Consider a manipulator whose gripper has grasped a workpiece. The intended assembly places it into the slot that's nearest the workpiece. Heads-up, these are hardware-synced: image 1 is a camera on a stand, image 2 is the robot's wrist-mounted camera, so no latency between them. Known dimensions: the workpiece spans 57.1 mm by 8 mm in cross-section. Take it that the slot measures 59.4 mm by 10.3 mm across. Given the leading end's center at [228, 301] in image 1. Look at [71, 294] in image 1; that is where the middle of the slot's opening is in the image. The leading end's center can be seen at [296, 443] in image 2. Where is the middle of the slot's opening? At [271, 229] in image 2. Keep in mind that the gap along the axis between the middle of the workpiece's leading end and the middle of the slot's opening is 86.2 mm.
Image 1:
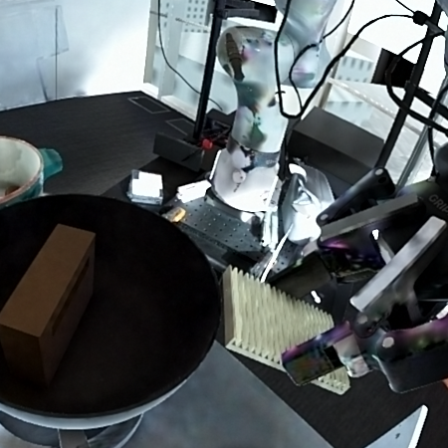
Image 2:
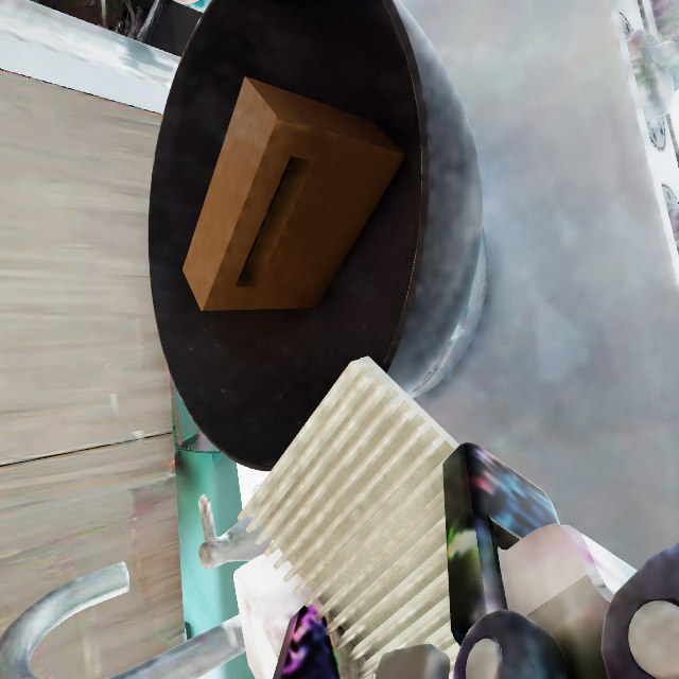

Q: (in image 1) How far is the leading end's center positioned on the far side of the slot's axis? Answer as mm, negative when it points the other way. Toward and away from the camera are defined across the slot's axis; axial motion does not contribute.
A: -25.9

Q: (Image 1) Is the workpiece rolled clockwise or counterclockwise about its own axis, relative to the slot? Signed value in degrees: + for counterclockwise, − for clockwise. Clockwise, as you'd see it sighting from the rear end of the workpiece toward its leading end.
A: -9.9

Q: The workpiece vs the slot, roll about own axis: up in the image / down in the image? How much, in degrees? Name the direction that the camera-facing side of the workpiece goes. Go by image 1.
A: up, 9.9°

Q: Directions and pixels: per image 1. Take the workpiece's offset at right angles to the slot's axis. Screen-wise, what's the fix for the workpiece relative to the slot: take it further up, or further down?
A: Take it further down on the screen.

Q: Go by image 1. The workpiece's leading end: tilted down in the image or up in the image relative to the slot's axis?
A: up

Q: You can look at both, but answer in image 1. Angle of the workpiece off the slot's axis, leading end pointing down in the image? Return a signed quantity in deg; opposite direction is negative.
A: -6.1

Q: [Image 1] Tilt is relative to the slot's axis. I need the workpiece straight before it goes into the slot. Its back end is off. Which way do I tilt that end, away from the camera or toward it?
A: Toward the camera.

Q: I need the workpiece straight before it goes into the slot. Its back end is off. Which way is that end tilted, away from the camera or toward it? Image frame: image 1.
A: Away from the camera.

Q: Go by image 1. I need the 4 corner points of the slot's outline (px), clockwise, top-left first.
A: [89, 256], [88, 267], [52, 337], [51, 327]

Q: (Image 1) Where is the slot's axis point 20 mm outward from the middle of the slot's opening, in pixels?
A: [103, 303]

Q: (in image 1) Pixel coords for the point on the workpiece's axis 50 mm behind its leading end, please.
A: [302, 335]

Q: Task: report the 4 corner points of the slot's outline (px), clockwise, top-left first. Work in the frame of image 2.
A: [290, 156], [315, 162], [256, 287], [234, 286]

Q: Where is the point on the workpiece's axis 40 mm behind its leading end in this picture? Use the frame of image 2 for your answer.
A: [416, 581]

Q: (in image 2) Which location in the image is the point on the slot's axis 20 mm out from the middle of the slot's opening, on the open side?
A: [293, 264]

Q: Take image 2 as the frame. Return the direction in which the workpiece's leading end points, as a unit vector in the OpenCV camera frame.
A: [-0.67, -0.66, 0.34]

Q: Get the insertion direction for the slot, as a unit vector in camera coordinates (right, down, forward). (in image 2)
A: [-0.47, -0.74, 0.47]

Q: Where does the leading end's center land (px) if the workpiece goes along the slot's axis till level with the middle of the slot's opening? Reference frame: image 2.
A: [186, 223]

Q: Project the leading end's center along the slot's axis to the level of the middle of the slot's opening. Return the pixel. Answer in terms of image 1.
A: [70, 256]

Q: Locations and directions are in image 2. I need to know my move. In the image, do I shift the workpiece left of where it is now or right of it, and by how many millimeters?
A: Right of it, 25.1 mm

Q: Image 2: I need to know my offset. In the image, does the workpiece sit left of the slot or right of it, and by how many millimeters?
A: Left of it, 25.1 mm
